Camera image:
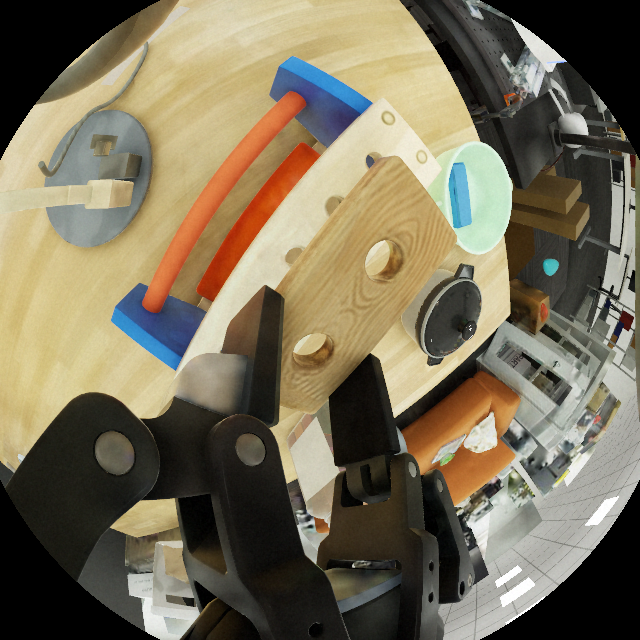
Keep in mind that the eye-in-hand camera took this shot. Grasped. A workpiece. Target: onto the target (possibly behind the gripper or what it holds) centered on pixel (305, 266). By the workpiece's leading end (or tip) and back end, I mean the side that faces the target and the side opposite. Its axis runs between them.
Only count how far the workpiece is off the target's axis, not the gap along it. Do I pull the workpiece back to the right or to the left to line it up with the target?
right
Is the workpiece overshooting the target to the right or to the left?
left
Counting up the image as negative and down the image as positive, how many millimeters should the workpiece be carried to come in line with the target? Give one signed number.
+9.9 mm
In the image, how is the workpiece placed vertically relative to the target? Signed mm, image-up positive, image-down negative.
+9.9 mm
